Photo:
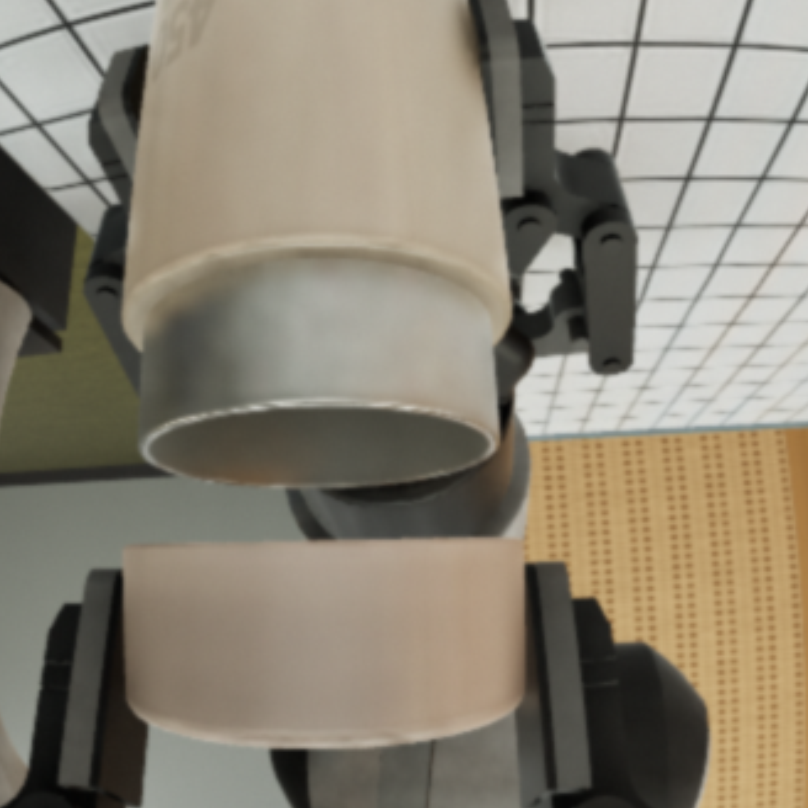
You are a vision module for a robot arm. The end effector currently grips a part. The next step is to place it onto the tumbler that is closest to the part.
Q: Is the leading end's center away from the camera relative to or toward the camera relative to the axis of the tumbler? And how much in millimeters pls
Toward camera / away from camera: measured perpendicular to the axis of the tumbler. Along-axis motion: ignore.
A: away, 5.9 mm
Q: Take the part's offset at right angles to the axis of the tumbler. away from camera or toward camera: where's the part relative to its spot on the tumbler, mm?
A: away from camera, 5.9 mm
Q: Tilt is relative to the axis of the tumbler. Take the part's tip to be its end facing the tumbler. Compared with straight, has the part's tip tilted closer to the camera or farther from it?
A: Closer to the camera.
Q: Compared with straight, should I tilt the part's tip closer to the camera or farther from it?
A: Farther from the camera.
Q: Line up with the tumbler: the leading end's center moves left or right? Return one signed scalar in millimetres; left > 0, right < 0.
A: 0.4
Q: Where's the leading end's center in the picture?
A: [323, 542]
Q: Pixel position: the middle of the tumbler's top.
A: [319, 456]
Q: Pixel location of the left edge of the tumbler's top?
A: [140, 459]
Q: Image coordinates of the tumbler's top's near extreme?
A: [317, 403]
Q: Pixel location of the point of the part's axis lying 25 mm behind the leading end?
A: [325, 696]
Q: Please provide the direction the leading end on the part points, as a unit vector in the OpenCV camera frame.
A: [-0.02, -1.00, 0.09]
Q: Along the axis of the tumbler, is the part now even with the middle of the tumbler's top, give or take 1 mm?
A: no
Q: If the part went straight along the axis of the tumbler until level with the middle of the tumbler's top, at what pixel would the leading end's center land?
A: [321, 464]
